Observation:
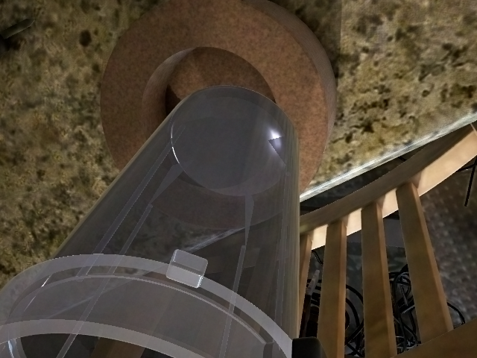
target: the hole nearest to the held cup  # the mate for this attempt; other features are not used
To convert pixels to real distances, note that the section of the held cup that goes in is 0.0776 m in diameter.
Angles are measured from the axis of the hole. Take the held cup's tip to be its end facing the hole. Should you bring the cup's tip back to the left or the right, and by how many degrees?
The right, 4°
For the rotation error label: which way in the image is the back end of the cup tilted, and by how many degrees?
Right, 4°
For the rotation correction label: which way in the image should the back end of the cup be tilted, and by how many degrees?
Left, 4°
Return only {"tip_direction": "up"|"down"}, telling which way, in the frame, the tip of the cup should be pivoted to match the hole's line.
{"tip_direction": "down"}
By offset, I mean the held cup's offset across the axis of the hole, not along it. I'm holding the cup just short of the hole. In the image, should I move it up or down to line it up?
up
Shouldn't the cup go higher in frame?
Yes
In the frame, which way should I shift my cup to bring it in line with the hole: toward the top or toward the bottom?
top
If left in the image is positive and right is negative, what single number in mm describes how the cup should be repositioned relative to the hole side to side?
+18 mm
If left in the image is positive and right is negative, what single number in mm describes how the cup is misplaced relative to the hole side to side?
-18 mm
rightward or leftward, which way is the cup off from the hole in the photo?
rightward
